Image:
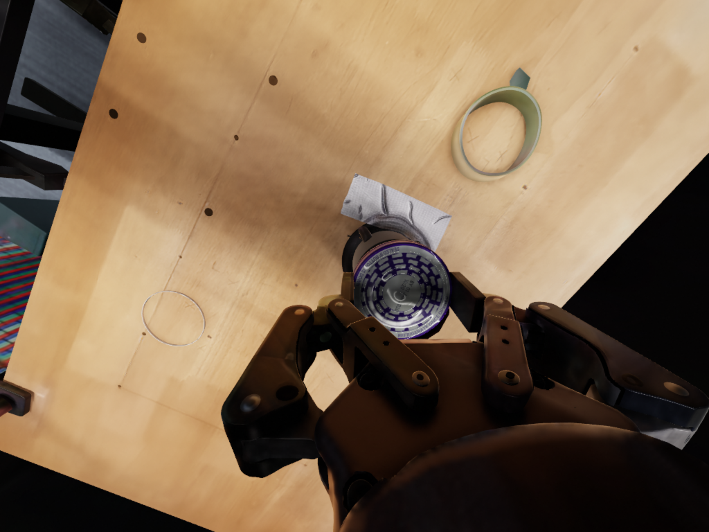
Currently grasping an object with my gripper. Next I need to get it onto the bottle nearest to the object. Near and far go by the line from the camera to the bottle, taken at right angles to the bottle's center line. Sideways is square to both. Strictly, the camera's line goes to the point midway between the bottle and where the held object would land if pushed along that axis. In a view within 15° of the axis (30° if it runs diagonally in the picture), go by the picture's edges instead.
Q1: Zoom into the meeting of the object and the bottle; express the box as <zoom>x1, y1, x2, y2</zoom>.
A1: <zoom>290, 180, 520, 410</zoom>
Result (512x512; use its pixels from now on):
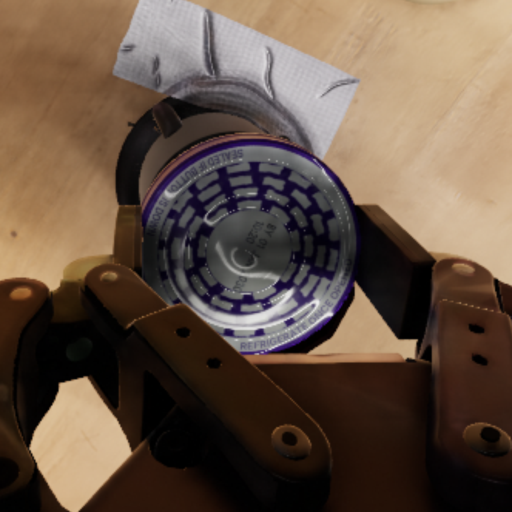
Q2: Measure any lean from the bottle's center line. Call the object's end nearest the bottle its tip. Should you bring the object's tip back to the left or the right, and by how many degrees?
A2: The right, 2.4°
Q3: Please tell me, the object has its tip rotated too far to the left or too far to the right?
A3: Too far to the left.
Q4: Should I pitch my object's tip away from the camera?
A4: No.
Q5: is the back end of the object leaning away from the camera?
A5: no
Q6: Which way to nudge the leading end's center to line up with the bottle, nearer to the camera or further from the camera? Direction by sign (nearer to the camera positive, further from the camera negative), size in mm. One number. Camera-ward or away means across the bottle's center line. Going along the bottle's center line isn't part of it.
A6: -20.9
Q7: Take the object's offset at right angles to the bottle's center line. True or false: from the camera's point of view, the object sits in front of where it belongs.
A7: True
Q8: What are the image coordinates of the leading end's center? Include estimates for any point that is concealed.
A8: [243, 243]
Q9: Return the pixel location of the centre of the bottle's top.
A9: [264, 287]
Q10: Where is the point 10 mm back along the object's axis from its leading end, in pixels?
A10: [250, 254]
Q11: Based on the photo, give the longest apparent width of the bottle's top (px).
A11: 185
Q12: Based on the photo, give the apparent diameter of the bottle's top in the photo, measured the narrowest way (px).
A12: 163
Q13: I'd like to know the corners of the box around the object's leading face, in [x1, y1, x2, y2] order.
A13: [133, 133, 354, 345]
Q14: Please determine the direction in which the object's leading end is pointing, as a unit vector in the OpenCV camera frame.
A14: [-0.02, -0.20, 0.98]
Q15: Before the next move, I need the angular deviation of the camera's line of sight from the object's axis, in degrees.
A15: 20.5
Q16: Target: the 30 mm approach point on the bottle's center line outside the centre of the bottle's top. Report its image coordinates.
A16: [288, 336]
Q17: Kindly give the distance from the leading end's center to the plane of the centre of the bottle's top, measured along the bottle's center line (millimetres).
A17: 8.5
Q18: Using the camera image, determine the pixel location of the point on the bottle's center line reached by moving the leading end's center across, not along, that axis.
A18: [270, 299]
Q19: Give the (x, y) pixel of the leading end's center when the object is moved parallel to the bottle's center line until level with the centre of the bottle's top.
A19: [238, 234]
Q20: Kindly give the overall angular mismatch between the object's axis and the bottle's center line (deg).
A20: 4.4
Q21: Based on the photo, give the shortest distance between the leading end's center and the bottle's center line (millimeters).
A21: 20.9
